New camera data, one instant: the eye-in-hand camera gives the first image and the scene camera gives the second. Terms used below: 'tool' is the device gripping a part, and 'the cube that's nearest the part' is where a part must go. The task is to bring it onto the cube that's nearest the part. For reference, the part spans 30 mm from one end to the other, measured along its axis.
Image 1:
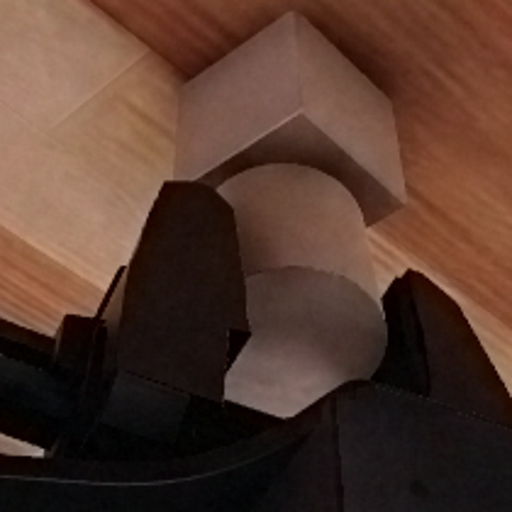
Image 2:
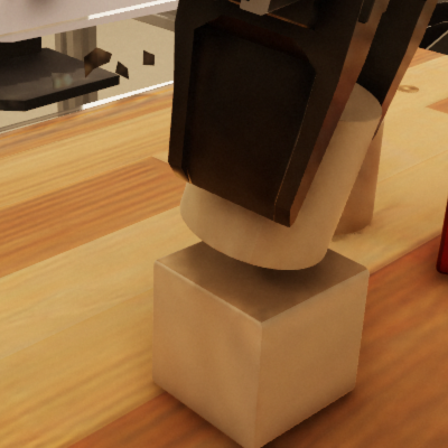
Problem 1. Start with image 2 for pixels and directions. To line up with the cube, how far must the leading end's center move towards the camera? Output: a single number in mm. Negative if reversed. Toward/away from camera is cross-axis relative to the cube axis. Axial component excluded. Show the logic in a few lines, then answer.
Image 2: leading end at [253, 227], cube at [261, 262]
Image 1: leading end at [279, 236], cube at [290, 201]
Let g be the gap along the axis, d the offset away from image 2's camera, and s the offset to the right in image 2
s ≈ -2.0 mm
In image 2 it looks 6.6 mm out along the axis: 0.87 g + 0.49 d = 6.6
In image 1 it looks -2.1 mm across the axis (right is positive): -0.99 d + 0.16 s = -2.1
Solving: g = 6.6 mm, d = 1.8 mm
Final answer: 1.8
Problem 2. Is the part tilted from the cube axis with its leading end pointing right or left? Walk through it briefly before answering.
Leading end at [253, 227]
10 mm back along its center line: [269, 181]
If it were straight, that would be at [255, 179]
The difference has a component of 13.6 px right
At about 5.44 px/mm, that's 13.6 / 5.44 = 2.5 mm
Its back end leans asin(2.5 / 10) = 14° that way, so its leading end points left
Final answer: left
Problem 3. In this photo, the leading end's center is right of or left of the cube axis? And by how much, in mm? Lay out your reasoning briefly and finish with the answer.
Leading end at [253, 227], cube at [261, 262]
Gap along the axis ≈ 6.5 mm
Pushed straight on, it lands at [251, 257]
Its miss has a component of 10.7 px left
Scale that way ≈ 5.24 px/mm
Offset = 10.7 / 5.24 = 2.0 mm
Final answer: left, 2.0 mm
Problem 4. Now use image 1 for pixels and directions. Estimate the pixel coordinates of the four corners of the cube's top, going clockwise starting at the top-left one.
[168, 194], [301, 109], [410, 206], [280, 279]
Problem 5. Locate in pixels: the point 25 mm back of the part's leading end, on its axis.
[288, 326]
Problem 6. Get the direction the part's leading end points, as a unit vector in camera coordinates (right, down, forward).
[0.03, -0.39, 0.92]
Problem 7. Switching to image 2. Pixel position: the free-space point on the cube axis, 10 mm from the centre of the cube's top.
[264, 215]
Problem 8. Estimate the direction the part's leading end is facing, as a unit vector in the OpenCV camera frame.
[-0.28, 0.85, 0.44]
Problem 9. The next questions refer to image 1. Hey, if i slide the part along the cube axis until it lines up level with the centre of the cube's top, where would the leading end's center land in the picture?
[278, 208]
